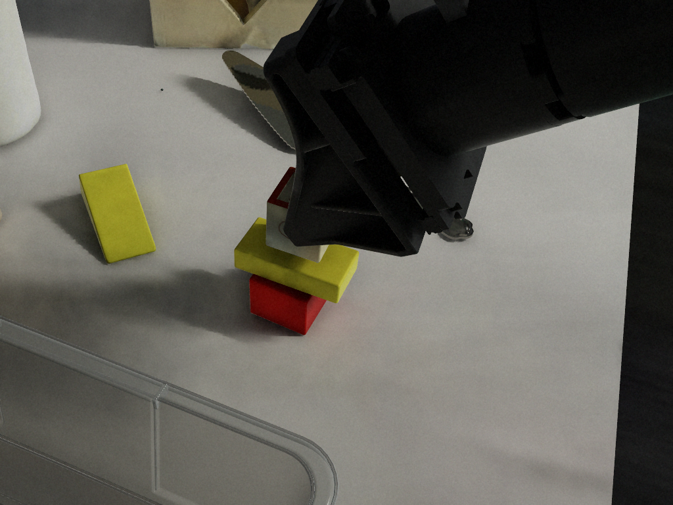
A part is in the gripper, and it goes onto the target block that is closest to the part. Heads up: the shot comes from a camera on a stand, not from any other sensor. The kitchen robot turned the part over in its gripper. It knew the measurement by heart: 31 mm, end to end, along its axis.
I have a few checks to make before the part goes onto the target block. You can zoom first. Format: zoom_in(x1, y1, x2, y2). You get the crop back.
zoom_in(150, 100, 400, 350)
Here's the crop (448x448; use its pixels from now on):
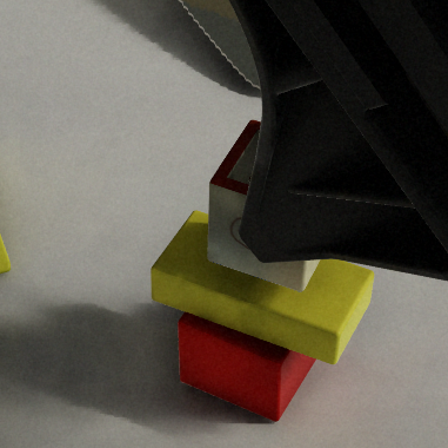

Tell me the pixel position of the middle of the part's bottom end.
(273, 244)

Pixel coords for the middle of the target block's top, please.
(264, 268)

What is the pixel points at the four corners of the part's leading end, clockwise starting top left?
(246, 196), (339, 226), (302, 294), (205, 261)

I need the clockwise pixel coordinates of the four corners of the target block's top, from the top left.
(194, 206), (376, 269), (339, 336), (150, 267)

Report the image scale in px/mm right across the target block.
3.4

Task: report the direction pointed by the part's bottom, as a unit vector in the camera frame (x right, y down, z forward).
[-0.10, 0.69, 0.72]

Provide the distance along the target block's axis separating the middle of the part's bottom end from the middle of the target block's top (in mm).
9.2

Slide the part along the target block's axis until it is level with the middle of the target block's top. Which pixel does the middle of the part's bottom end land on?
(272, 266)

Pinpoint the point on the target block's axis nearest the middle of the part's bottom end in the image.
(265, 246)

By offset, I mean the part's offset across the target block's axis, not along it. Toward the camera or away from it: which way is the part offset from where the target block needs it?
Away

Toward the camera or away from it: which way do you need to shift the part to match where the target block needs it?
Toward

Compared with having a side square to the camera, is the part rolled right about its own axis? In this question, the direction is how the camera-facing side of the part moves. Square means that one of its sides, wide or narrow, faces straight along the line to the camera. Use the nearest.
no

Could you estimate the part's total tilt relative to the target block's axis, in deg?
1

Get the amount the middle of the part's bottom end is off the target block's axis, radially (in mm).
2.6
